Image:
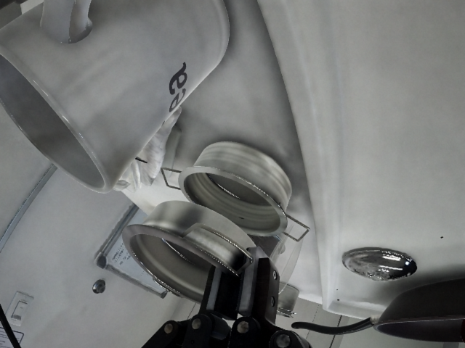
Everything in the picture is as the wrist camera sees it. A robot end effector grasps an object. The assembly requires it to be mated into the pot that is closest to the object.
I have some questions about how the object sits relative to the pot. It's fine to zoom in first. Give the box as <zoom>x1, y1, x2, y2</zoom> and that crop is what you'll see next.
<zoom>90, 50, 350, 310</zoom>
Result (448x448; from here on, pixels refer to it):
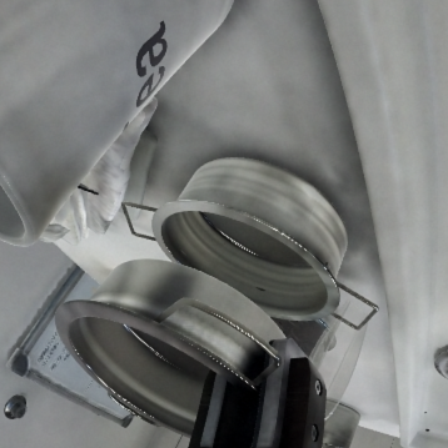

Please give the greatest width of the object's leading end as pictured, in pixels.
205 px

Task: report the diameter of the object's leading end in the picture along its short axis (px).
97 px

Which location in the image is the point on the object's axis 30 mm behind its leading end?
[162, 391]

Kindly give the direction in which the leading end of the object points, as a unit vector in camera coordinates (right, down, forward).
[0.37, -0.60, 0.71]

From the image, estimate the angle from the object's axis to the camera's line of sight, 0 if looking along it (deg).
62.4°

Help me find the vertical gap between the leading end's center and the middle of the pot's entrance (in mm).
40.0 mm

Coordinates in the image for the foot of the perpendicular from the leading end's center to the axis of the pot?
[203, 343]

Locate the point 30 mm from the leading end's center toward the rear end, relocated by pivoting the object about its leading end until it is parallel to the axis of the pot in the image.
[163, 396]

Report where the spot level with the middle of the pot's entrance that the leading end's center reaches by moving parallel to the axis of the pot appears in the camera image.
[237, 254]

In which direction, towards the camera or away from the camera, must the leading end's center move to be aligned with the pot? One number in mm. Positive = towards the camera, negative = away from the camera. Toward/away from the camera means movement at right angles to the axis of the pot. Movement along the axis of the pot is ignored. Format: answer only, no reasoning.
-15.0

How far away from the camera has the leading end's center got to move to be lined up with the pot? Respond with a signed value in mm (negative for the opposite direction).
15.0

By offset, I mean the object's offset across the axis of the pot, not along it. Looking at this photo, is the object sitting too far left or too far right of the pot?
It's sitting too far left.

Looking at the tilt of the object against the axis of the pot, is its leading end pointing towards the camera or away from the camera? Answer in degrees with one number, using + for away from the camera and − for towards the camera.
14.5

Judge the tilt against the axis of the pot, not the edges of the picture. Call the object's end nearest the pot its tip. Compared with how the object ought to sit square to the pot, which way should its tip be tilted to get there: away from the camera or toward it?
Toward it
